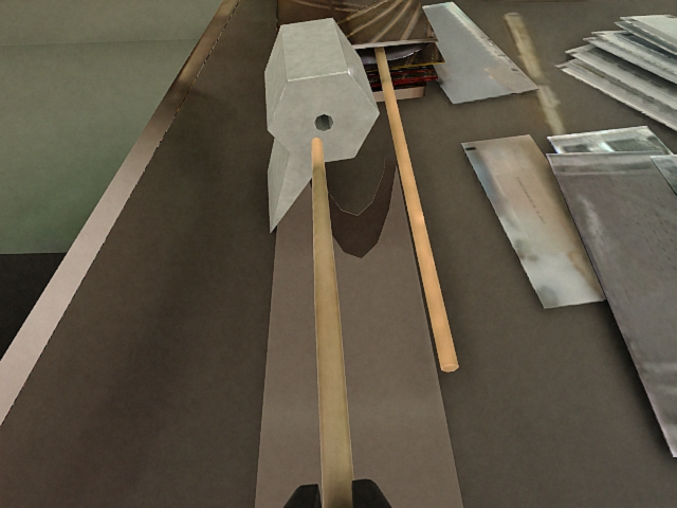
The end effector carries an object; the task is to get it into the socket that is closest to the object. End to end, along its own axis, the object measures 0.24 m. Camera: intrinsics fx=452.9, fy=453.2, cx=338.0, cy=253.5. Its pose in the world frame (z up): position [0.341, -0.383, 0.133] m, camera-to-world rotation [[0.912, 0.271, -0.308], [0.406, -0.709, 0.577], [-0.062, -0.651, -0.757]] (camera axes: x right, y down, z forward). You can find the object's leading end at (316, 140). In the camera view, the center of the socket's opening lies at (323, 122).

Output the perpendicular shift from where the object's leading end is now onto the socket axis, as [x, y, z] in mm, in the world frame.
[3.0, 1.8, -4.9]
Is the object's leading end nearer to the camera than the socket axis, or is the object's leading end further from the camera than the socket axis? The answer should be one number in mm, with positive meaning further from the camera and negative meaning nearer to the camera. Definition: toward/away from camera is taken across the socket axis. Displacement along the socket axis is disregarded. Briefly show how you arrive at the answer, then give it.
Leading end at (316, 140), socket at (323, 122)
Gap along the axis ≈ 16.0 mm
Pushed straight in, it lands at (311, 111)
Its miss has a component of 13.8 px nearer to the camera
Scale that way ≈ 2.72 px/mm
Offset = 13.8 / 2.72 = 5.1 mm
So: -5.1
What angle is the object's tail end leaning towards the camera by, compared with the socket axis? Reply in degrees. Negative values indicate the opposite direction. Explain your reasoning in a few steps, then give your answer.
If it were straight, the object would be seen about 35° from end-on
It's seen about 34° from end-on
Its tail end leans 35 - 34 = 1° nearer to the camera, so its leading end points further from the camera
So: 1
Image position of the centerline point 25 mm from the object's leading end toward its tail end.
(320, 195)
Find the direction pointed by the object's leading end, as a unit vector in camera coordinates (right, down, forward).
[-0.07, -0.75, 0.66]
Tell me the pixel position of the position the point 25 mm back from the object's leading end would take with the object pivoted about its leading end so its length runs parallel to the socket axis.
(326, 195)
